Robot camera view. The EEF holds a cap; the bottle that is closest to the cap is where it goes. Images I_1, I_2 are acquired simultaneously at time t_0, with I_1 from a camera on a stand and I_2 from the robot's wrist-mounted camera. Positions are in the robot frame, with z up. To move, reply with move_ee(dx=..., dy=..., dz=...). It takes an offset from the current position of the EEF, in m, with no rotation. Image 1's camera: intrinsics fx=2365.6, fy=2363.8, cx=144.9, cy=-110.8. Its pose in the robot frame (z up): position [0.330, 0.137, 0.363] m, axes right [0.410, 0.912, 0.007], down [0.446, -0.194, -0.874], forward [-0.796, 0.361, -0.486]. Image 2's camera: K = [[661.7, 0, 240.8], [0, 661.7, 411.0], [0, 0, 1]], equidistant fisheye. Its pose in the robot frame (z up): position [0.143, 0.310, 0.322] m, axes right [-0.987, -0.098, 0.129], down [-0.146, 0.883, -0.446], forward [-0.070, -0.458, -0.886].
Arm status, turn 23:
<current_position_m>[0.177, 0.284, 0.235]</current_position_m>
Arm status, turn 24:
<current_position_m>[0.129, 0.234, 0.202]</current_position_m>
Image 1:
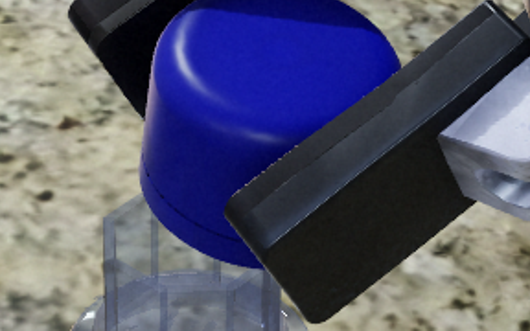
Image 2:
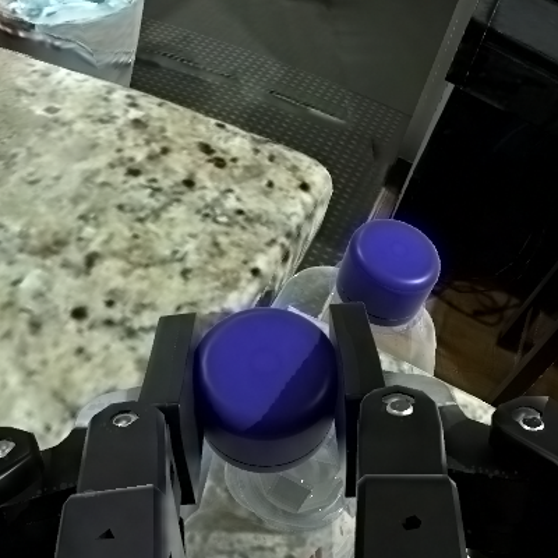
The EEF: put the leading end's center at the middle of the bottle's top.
move_ee(dx=-0.015, dy=-0.002, dz=-0.018)
